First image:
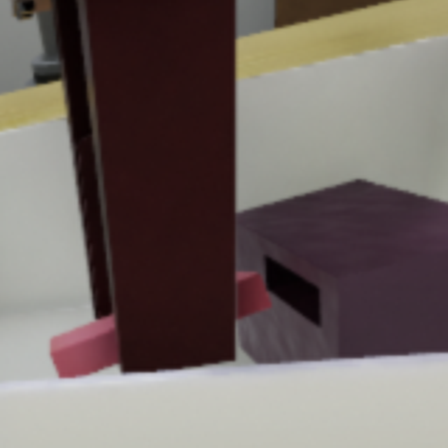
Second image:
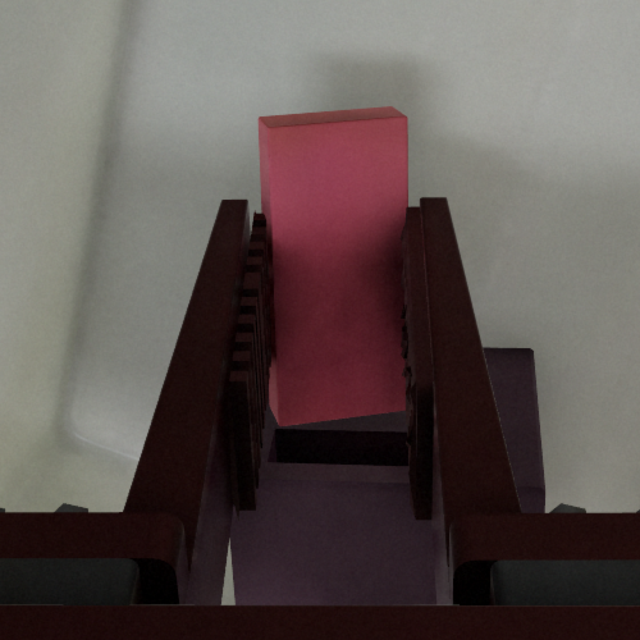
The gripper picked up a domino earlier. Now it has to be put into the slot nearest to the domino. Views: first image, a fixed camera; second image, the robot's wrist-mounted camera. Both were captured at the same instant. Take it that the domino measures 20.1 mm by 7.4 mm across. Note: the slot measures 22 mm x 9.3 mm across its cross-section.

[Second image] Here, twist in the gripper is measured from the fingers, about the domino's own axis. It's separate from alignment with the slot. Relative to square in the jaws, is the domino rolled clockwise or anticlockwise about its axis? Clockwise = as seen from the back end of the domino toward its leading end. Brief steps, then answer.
Across its leading end, its midline runs from (273, 417) to (402, 400)
Square in the fingers, that would run from (272, 409) to (405, 408)
So it's rolled about 16° anticlockwise
Answer: Anticlockwise
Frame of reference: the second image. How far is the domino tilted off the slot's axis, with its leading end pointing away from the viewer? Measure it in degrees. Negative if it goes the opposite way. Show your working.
If it were straight, the domino would be seen about 57° from end-on
It's seen about 65° from end-on
Its back end leans 65 - 57 = 8° away from the viewer, so its leading end points toward the viewer
Answer: -8
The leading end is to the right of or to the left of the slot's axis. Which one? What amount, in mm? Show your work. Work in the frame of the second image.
Leading end at (339, 408), slot at (340, 447)
Gap along the axis ≈ 8.9 mm
Pushed straight in, it lands at (341, 458)
Its miss has a component of 0.0 px to the right
Scale that way ≈ 6.46 px/mm
Offset = 0.0 / 6.46 = 0.0 mm
Answer: 0.0 mm
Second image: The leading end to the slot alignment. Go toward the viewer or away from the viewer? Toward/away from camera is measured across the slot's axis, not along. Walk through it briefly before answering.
The second image: leading end at (339, 408), slot at (340, 447)
The first image: leading end at (248, 286), slot at (290, 288)
Let g be the gap along the axis, d the offset away from the second image's camera, and s the offset to the right in the second image
s ≈ 0.0 mm
In the second image it looks 5.7 mm out along the axis: 0.83 g + 0.56 d = 5.7
In the first image it looks -2.7 mm across the axis (down is positive): 0.92 d - 0.39 s = -2.7
Solving: g = 8.8 mm, d = -2.9 mm
Answer: Away
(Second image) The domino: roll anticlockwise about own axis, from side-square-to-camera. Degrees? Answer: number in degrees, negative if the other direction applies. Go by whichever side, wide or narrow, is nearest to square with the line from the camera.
14
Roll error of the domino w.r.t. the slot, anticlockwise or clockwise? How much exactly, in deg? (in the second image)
20 degrees anticlockwise
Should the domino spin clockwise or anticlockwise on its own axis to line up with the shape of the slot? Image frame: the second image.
Clockwise
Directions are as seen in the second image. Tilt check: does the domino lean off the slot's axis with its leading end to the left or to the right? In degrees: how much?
1 degree left
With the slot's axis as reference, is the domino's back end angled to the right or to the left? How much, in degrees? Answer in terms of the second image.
1 degree right
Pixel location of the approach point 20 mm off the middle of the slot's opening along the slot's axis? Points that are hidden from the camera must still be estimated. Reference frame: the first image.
(200, 312)
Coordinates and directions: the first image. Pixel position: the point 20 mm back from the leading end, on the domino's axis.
(160, 319)
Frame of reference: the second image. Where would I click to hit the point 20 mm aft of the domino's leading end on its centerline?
(336, 284)
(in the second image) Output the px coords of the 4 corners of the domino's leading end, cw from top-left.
(269, 406), (395, 390), (410, 410), (279, 427)
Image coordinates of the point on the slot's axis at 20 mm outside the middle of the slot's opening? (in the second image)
(336, 335)
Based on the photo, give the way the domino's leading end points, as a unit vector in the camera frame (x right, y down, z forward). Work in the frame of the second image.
[0.03, 0.95, 0.30]
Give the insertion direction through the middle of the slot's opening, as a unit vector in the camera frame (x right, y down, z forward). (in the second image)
[0.04, 0.91, 0.41]
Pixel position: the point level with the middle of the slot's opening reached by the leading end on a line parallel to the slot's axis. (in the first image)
(289, 276)
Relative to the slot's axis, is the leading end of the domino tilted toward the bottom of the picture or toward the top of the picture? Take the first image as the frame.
Up
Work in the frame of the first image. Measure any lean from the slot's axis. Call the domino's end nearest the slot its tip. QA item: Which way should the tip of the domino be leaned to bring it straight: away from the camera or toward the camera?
The tip should be leaned 4° away from the camera.
